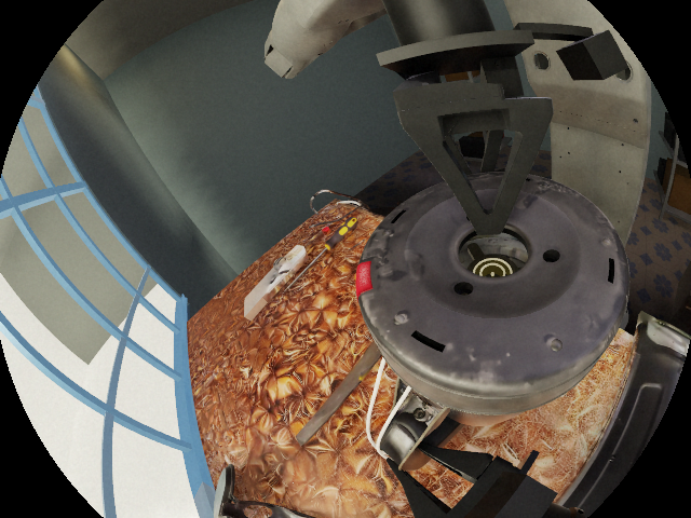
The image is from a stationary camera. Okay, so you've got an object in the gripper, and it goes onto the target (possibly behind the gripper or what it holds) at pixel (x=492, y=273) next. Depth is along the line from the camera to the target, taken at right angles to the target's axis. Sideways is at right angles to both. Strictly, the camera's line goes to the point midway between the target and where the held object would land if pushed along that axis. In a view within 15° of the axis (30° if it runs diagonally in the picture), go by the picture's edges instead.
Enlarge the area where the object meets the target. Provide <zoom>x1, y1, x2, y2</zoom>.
<zoom>240, 88, 670, 518</zoom>
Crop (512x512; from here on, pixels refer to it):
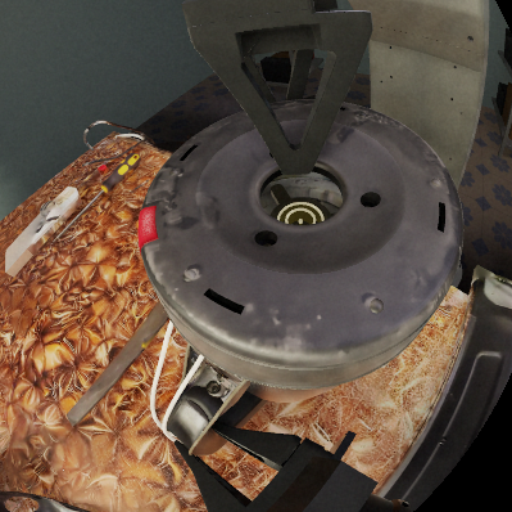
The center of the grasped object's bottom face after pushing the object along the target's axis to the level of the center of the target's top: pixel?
(301, 228)
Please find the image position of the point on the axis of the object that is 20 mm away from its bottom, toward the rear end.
(301, 193)
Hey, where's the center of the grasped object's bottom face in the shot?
(301, 224)
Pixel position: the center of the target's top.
(300, 221)
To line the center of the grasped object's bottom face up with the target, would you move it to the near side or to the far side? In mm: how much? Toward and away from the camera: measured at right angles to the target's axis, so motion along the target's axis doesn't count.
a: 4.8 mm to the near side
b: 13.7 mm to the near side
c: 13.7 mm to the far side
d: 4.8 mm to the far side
d
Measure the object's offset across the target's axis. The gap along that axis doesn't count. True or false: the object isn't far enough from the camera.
True
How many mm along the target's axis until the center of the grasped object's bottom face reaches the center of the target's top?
3.3 mm
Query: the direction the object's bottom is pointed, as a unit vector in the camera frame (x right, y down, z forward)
[0.41, 0.70, 0.58]
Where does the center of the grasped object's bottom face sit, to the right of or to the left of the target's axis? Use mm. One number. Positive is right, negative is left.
0.5
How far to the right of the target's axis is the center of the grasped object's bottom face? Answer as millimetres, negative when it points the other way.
0.5
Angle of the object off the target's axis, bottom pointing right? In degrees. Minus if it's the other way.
0.3
